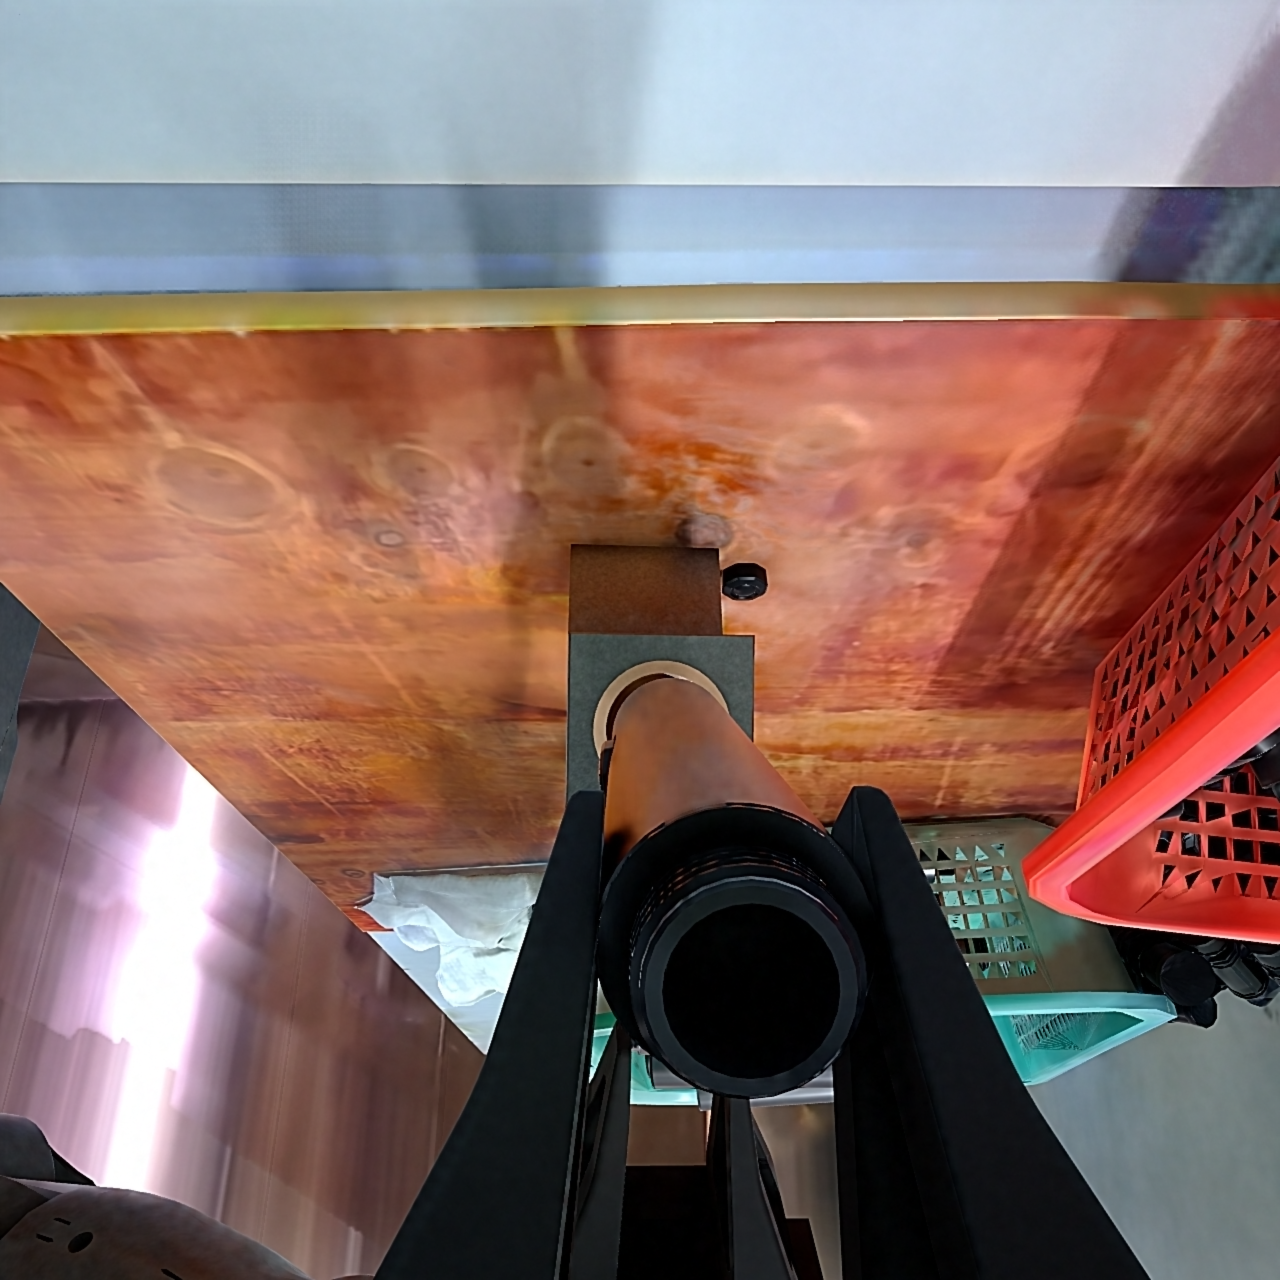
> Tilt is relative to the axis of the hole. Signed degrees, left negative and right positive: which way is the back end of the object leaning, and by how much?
-3°
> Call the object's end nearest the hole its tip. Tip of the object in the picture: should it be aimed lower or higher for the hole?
lower
